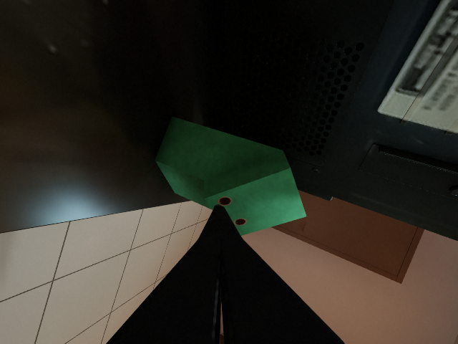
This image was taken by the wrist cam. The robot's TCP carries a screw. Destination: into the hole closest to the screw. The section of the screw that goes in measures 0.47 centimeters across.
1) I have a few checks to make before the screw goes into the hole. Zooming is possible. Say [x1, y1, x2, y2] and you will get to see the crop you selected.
[170, 160, 270, 260]
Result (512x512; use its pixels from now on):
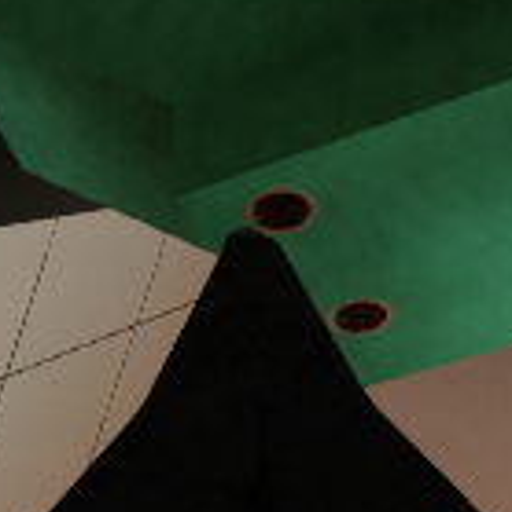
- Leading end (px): [246, 243]
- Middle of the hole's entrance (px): [280, 211]
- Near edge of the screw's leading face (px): [245, 224]
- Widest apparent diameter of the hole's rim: 60 px
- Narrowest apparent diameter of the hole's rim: 38 px
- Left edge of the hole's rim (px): [250, 213]
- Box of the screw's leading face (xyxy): [224, 224, 268, 261]
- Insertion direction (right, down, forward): [-0.07, -0.68, 0.73]
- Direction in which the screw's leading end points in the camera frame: [-0.05, -0.40, 0.91]
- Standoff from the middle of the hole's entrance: 2.6 mm
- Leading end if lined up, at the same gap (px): [282, 230]
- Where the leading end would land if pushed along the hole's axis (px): [245, 224]
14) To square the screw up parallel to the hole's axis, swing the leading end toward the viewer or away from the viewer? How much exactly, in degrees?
19 deg toward
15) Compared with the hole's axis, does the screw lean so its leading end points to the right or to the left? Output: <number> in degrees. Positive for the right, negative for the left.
0
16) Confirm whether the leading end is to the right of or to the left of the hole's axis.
Left
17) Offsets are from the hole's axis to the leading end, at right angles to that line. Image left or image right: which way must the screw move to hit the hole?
Image right
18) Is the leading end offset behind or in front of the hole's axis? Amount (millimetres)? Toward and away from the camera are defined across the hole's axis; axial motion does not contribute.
1.9 mm behind
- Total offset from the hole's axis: 4.3 mm
